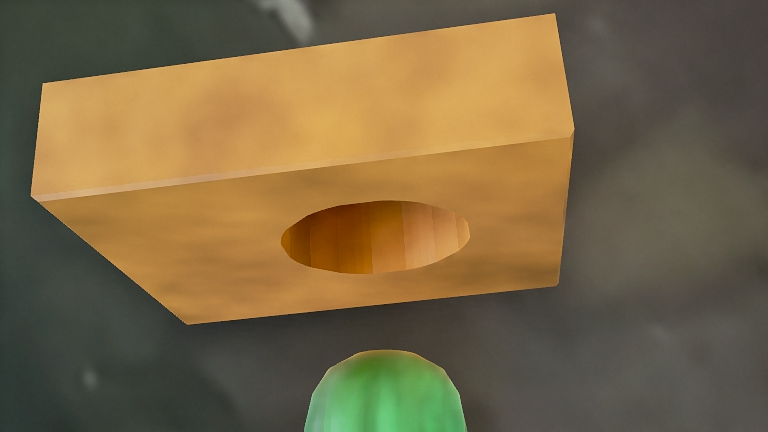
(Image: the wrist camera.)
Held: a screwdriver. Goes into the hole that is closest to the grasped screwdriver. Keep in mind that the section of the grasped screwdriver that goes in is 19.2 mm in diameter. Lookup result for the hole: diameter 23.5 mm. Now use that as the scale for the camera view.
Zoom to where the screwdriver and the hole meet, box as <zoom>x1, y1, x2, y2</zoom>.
<zoom>210, 112, 530, 432</zoom>
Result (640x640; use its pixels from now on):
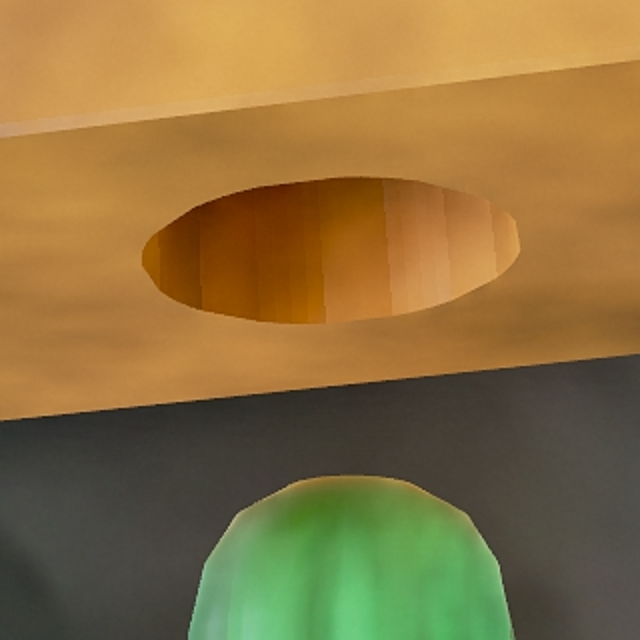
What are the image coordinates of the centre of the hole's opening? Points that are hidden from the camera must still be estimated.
(332,257)
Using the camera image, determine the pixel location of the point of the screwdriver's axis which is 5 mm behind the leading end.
(351,565)
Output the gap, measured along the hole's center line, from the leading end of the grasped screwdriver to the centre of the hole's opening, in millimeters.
13.7 mm
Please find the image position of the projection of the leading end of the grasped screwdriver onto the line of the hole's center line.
(345,468)
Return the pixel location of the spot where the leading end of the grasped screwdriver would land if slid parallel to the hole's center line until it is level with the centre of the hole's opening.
(338,278)
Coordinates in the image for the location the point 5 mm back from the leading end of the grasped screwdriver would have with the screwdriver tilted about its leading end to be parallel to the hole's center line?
(357,565)
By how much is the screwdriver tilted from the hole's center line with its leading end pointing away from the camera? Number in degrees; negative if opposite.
-1.9
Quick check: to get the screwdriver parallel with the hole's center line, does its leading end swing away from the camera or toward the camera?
away
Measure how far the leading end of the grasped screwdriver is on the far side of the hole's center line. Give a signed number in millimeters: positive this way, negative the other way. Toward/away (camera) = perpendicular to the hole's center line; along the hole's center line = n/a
3.7
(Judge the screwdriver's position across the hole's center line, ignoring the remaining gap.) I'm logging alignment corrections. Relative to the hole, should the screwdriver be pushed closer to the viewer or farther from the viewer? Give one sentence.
It should be pushed closer to the viewer.
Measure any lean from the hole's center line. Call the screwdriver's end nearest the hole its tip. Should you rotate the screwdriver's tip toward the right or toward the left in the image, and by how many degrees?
Toward the left, 3.7°
